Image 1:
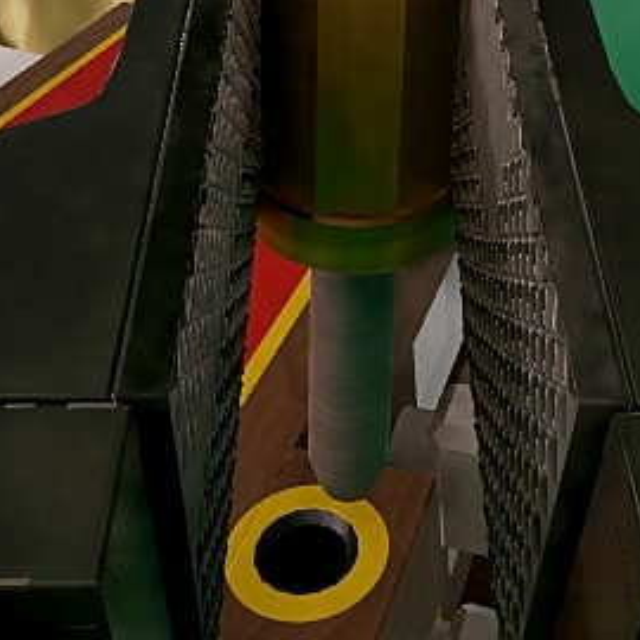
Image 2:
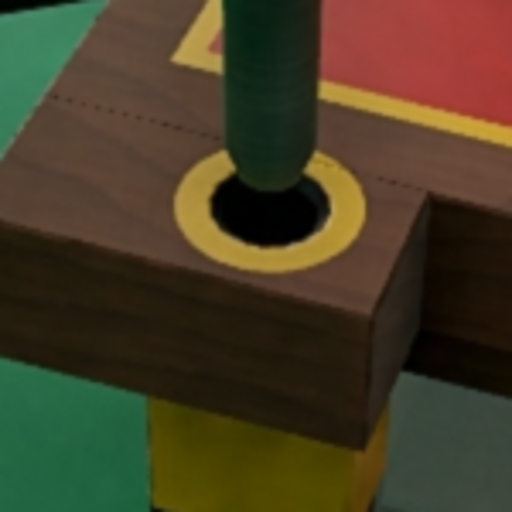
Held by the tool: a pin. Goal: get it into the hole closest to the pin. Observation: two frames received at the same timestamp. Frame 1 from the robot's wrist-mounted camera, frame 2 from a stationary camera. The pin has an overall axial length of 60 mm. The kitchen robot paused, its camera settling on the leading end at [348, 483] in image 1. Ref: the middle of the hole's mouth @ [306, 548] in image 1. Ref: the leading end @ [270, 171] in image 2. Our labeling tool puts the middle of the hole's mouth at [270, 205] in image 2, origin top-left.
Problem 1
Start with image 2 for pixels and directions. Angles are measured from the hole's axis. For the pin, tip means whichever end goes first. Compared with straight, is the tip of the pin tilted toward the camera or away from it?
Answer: The tip is tilted 5° away from the camera.

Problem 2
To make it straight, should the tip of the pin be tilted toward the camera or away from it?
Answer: The tip should be tilted 5° toward the camera.

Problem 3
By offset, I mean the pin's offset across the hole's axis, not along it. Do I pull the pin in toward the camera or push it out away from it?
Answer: Push it out away from the camera, 3.8 mm.

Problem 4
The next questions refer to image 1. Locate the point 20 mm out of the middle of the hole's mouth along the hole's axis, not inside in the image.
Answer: [282, 344]

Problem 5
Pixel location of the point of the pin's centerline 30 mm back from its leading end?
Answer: [356, 137]

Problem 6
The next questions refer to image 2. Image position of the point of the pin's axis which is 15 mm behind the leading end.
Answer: [272, 4]

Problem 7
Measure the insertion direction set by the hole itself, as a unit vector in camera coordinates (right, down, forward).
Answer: [-0.13, 0.71, 0.69]

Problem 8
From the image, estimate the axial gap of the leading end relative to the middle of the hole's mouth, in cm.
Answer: 0.66 cm

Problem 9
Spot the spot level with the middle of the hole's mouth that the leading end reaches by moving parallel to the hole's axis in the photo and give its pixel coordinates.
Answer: [268, 243]

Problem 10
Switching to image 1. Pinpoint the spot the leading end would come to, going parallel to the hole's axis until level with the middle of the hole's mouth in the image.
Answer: [354, 547]

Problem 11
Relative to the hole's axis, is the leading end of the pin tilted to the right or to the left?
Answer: Left

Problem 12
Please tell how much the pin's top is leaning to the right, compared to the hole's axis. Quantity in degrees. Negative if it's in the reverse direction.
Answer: 5
